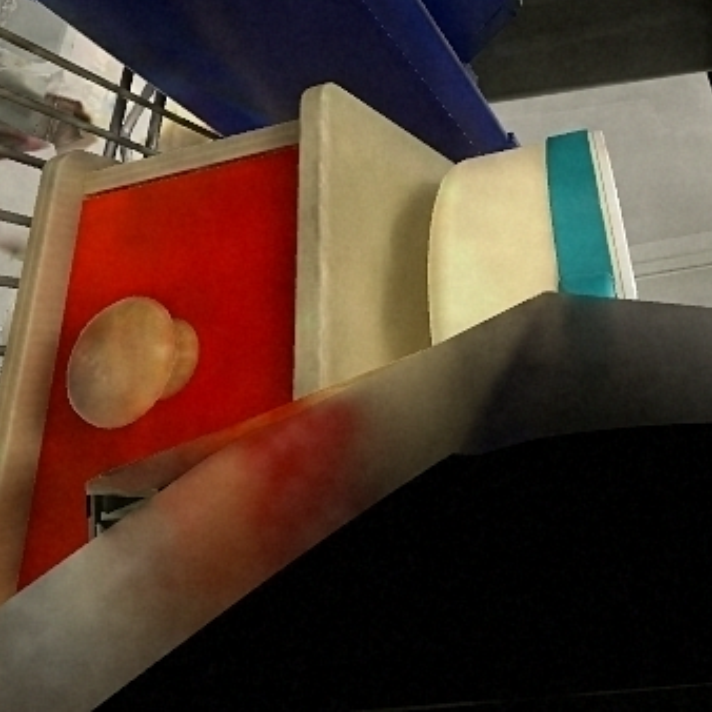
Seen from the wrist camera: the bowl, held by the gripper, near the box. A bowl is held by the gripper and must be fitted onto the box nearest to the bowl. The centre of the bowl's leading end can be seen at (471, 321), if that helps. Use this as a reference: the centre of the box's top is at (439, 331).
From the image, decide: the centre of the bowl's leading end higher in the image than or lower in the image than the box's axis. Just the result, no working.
Higher
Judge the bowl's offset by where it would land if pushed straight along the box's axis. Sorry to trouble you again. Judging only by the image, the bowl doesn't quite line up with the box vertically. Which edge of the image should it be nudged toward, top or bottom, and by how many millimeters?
Bottom, 1 mm
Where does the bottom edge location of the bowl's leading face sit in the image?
(489, 493)
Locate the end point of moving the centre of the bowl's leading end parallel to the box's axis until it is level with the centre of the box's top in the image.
(438, 327)
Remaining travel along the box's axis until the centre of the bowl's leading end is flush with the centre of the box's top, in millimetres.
13 mm
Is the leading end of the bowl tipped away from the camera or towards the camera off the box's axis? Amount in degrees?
8° towards
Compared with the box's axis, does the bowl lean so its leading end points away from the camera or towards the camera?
Towards
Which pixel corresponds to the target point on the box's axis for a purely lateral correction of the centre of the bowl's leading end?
(472, 325)
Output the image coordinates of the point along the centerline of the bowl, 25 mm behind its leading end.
(537, 311)
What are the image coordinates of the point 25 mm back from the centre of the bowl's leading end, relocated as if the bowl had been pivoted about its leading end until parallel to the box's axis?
(535, 311)
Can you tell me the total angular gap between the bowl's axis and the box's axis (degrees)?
8
